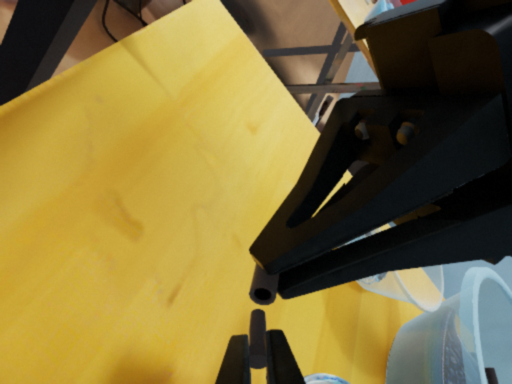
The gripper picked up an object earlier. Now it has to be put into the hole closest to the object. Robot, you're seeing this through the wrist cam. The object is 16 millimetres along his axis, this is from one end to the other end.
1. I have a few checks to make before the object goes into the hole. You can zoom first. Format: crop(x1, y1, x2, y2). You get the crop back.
crop(190, 270, 300, 380)
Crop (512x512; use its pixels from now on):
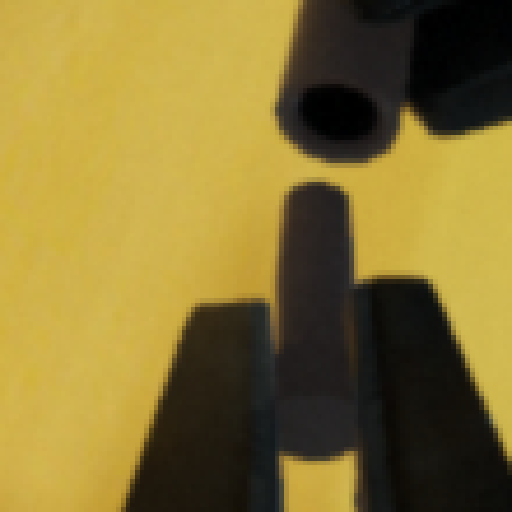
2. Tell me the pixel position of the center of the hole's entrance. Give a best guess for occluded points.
[337, 119]
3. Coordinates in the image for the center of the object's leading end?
[316, 204]
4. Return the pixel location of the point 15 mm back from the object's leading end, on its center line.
[314, 412]
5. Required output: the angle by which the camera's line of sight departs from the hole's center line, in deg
47°
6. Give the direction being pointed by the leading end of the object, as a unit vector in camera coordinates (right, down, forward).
[0.01, -0.52, 0.86]
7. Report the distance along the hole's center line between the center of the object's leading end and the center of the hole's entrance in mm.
3.3 mm
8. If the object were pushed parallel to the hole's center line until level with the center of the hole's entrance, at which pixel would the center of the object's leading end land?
[324, 166]
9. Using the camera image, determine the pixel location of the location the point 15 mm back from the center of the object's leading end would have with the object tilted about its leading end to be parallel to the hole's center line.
[272, 404]
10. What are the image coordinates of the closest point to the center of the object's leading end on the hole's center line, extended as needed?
[329, 156]
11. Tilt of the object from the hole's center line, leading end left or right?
left
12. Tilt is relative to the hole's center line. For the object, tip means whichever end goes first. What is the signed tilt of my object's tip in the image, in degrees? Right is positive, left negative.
-9°
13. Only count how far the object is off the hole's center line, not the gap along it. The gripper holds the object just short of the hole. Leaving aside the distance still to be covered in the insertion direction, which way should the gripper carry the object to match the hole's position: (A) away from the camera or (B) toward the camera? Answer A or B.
B
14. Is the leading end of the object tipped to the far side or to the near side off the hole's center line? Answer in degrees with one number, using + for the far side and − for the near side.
0
